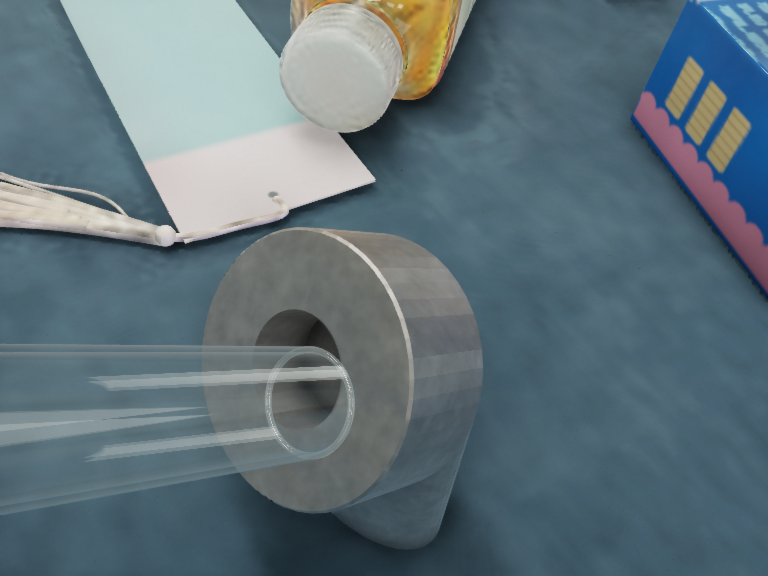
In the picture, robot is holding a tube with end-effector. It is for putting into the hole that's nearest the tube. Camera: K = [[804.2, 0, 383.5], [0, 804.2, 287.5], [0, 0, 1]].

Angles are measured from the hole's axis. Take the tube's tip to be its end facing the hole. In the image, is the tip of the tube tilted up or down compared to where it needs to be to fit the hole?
down

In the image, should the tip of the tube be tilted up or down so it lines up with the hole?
up

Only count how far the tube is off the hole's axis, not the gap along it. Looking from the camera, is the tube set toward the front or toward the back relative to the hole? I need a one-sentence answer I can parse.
It is set toward the front.

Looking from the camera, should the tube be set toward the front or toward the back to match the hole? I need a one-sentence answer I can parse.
It should be set toward the back.

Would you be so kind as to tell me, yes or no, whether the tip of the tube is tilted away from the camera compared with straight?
Yes

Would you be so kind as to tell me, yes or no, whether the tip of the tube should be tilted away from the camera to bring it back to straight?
No

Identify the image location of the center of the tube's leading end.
(310, 402)

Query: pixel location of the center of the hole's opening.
(294, 369)

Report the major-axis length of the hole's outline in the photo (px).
122 px

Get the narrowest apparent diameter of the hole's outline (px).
88 px

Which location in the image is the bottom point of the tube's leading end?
(316, 459)

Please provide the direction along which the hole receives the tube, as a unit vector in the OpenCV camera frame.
[0.60, -0.01, 0.80]

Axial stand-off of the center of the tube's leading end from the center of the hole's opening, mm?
5.2 mm

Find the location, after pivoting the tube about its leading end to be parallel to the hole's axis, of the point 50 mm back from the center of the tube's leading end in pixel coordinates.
(52, 448)

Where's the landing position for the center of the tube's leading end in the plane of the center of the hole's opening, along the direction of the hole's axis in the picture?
(329, 398)

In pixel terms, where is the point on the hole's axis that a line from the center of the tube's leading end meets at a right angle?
(275, 372)

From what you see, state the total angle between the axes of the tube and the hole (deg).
6°
